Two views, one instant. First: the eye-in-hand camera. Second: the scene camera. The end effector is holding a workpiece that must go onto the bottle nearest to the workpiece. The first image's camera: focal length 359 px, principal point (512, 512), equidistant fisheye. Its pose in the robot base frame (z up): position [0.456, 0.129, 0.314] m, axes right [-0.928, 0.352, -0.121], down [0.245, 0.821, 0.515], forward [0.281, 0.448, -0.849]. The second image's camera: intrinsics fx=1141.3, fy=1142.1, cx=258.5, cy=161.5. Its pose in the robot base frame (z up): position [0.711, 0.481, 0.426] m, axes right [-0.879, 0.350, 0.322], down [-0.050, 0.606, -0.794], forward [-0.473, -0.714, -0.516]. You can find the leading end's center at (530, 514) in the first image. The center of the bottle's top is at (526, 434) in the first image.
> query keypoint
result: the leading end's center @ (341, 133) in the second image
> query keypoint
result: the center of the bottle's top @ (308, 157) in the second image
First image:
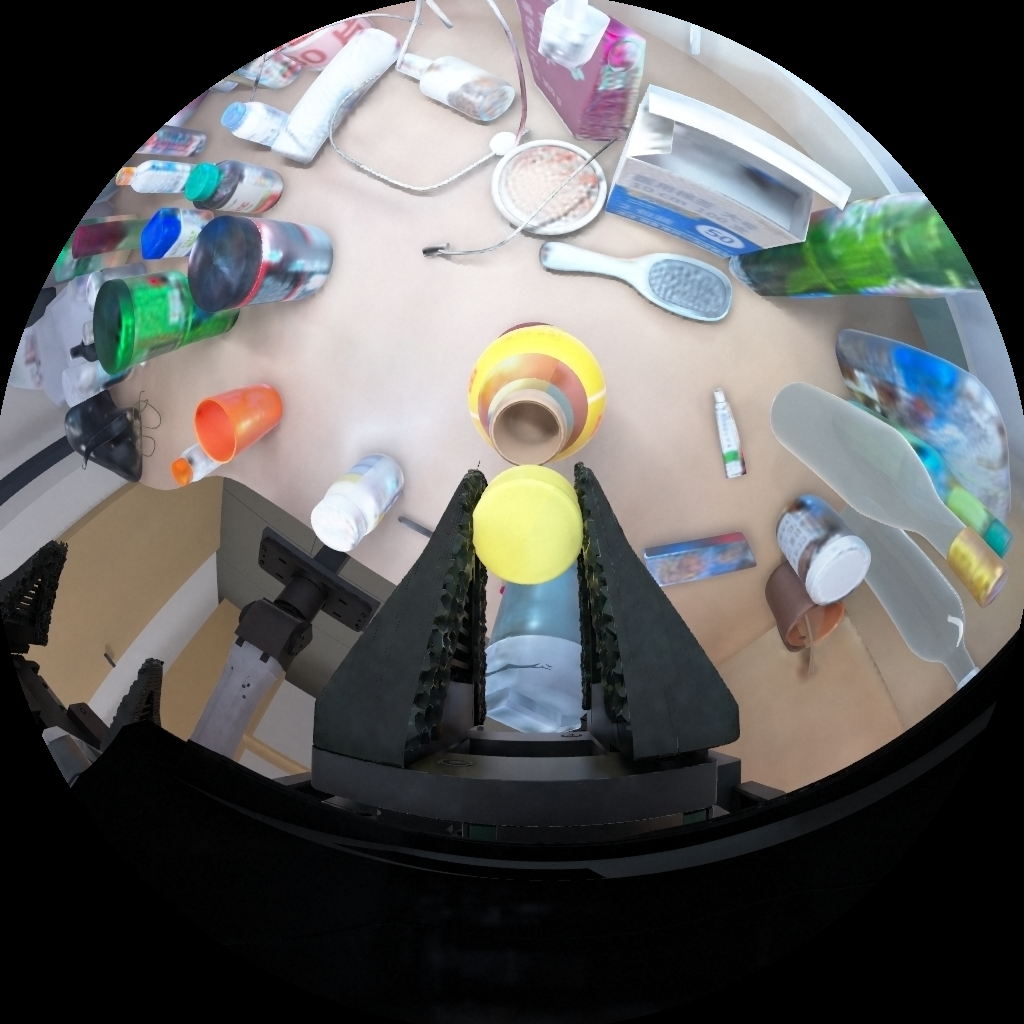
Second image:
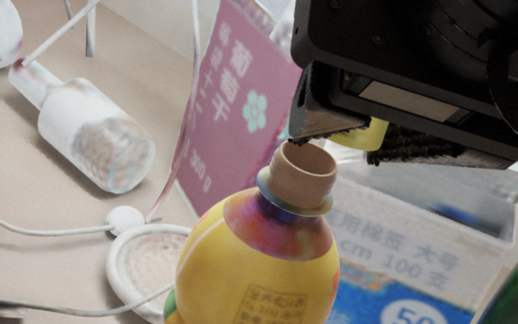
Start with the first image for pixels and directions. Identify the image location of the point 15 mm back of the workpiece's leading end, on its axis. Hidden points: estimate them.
(526, 533)
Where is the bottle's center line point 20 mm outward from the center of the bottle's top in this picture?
(521, 456)
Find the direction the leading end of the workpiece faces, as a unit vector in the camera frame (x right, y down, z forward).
[0.11, -0.32, 0.94]
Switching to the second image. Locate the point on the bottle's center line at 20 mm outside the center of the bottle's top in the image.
(326, 117)
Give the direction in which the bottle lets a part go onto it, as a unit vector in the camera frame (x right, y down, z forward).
[-0.32, 0.79, 0.52]
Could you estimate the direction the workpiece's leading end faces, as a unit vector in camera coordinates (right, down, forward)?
[-0.32, 0.89, 0.32]
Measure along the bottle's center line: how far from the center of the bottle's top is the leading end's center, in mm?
24.3 mm
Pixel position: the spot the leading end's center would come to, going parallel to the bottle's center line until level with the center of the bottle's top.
(319, 184)
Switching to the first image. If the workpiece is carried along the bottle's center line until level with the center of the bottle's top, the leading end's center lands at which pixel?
(535, 479)
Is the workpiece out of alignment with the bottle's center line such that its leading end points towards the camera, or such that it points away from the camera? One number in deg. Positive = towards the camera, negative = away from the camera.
-12
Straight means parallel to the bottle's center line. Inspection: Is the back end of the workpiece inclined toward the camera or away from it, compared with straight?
The back end is inclined 12° toward the camera.
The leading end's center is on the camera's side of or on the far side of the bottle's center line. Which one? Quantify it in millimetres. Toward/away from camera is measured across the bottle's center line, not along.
Far side, 16.2 mm
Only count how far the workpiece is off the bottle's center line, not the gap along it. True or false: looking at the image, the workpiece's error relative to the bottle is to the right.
True
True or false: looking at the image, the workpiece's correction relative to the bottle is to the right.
False
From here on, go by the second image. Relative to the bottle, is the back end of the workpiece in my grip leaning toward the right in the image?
No
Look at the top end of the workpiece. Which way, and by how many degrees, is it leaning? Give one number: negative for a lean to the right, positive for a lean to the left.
+3°
